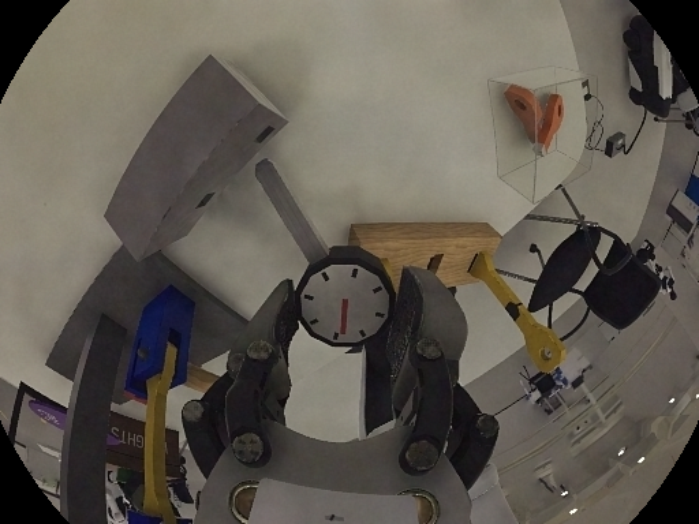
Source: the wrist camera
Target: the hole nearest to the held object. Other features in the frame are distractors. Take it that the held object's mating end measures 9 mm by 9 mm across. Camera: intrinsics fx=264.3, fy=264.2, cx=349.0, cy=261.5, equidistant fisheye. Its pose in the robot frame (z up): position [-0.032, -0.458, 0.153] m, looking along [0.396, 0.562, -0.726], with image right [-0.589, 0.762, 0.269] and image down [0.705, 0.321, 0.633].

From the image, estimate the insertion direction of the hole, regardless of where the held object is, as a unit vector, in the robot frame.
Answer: [-0.22, -0.87, -0.44]
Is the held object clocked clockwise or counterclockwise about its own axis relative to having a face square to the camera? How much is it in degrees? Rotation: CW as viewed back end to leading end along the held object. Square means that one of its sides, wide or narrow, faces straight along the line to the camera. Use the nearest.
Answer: Hard to tell from this view: probably between 8° counterclockwise and 39° counterclockwise. I'd look again from closer, or from another side.
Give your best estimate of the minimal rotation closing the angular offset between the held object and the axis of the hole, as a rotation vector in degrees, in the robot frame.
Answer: [-4, -4, 9]
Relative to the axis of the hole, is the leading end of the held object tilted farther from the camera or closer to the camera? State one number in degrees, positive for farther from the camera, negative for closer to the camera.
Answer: 1
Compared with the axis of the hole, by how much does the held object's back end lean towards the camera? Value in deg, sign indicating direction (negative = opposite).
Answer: 1
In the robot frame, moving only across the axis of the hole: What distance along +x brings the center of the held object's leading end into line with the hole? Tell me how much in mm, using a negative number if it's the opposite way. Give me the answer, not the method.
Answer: -8.5
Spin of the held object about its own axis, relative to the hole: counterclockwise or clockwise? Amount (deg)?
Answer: Unclear from this view: somewhere between 13° clockwise and 18° counterclockwise. I'd look again from closer, or from another side.
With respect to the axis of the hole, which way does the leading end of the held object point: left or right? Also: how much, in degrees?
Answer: Right, 11°
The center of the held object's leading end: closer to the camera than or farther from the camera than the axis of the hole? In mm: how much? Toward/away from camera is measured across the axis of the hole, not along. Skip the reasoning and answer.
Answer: Farther, 2.0 mm
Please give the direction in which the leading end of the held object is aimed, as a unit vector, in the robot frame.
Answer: [-0.39, -0.79, -0.47]
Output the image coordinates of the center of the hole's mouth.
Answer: (264, 134)
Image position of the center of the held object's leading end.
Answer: (261, 161)
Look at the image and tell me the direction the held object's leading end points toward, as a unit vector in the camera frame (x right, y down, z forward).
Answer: [-0.50, -0.83, -0.25]
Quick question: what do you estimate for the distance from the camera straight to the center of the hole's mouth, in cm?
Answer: 11.9 cm
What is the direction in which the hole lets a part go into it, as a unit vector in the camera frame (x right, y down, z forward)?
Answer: [-0.65, -0.71, -0.26]
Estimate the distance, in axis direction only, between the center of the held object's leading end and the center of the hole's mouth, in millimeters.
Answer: 8.0 mm
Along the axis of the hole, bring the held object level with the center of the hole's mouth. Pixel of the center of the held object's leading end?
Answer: (250, 149)
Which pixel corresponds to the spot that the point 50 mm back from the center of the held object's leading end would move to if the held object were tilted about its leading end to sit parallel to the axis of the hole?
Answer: (337, 244)
